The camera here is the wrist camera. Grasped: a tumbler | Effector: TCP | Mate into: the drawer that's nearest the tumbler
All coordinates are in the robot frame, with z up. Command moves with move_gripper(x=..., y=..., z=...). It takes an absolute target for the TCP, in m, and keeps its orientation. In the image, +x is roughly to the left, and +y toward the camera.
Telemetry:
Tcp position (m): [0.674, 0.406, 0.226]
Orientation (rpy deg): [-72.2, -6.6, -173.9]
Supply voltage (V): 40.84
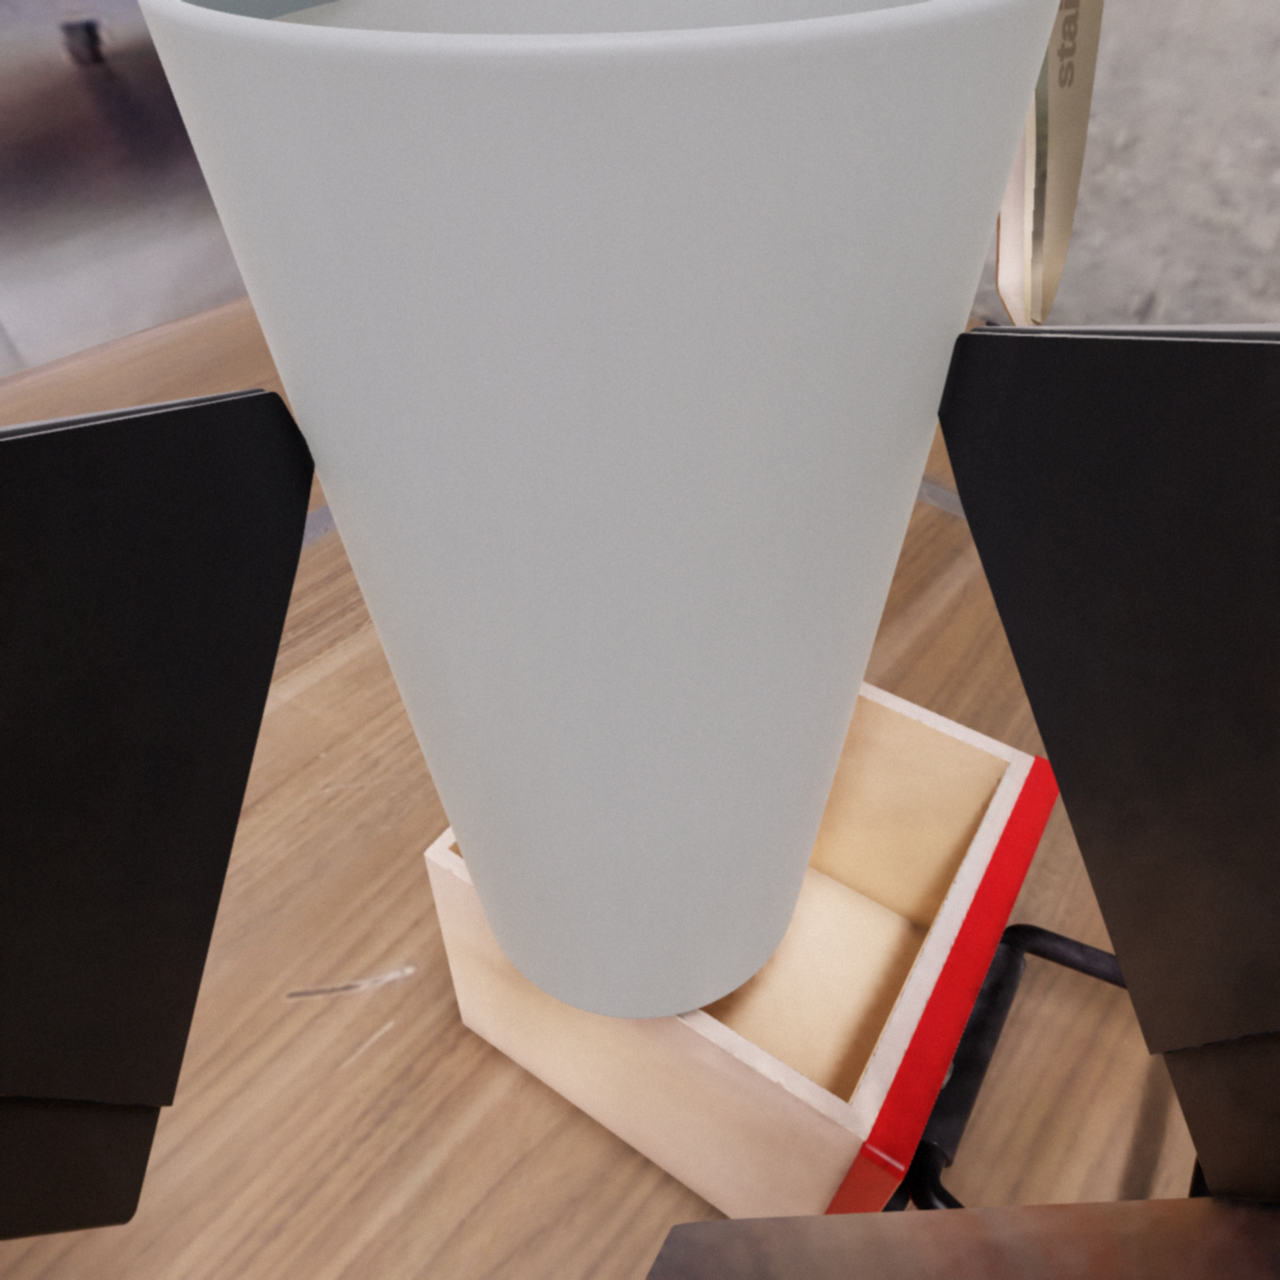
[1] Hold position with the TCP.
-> move_gripper(x=0.674, y=0.406, z=0.226)
